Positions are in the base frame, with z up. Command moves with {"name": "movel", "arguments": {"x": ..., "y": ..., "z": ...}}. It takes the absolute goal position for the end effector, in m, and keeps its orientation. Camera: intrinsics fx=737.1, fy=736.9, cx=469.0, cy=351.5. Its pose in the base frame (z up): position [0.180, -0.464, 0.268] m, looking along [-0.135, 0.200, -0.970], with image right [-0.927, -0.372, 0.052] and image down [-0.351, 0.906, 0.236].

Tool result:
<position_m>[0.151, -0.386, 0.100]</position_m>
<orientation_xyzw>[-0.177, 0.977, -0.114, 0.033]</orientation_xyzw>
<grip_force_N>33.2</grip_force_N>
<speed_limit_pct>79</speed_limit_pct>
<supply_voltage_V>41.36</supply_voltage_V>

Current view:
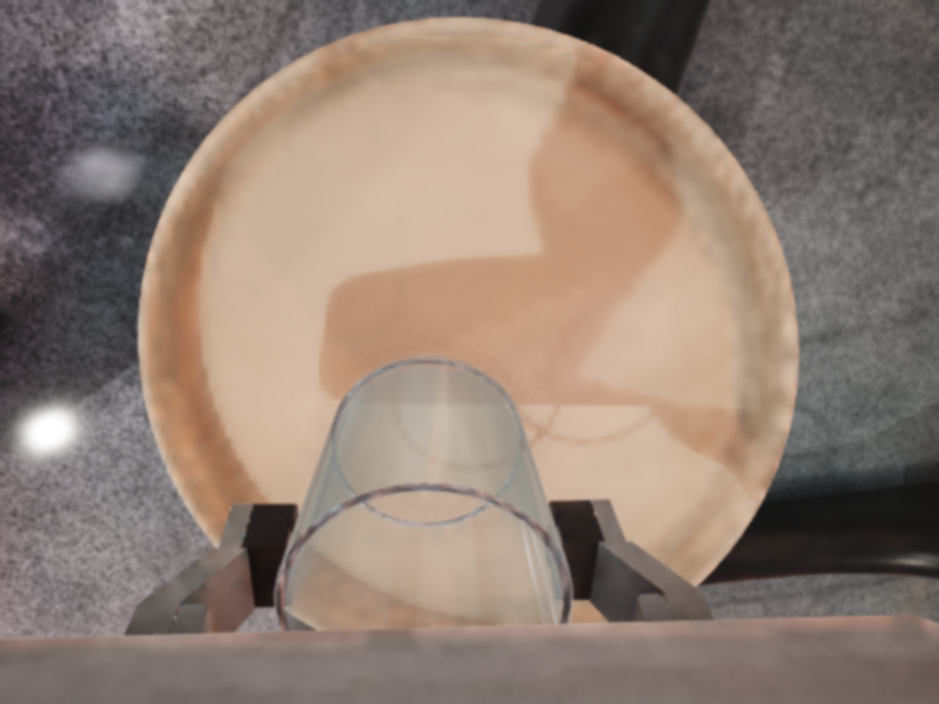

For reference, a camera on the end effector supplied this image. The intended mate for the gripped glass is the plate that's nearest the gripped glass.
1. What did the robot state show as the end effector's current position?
[0.151, -0.386, 0.100]

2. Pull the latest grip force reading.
33.2 N
